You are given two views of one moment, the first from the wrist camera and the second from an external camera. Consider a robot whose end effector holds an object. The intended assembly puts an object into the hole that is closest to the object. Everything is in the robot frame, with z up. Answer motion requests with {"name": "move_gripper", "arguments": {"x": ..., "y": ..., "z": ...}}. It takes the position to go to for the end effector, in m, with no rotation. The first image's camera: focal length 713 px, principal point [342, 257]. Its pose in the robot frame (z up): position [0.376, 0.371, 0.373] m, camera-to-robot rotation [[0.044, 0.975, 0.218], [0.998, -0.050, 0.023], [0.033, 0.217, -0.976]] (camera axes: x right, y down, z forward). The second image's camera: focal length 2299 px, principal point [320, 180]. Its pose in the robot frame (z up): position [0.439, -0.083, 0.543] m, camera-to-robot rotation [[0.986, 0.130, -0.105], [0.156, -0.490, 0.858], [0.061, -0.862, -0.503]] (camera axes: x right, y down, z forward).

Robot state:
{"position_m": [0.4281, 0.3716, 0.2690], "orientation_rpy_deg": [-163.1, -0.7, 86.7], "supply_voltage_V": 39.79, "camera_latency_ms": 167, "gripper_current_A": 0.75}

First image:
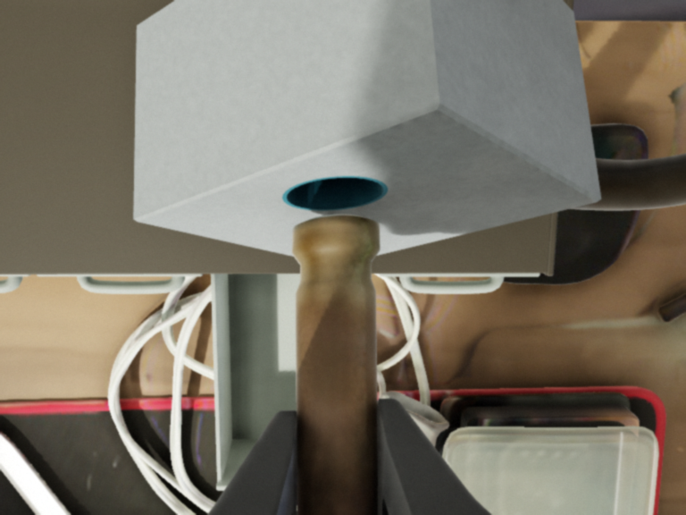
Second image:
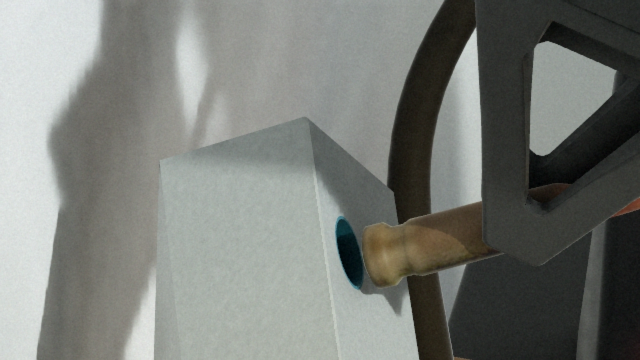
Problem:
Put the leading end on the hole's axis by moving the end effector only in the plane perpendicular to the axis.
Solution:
{"name": "move_gripper", "arguments": {"x": 0.4268, "y": 0.3717, "z": 0.2716}}
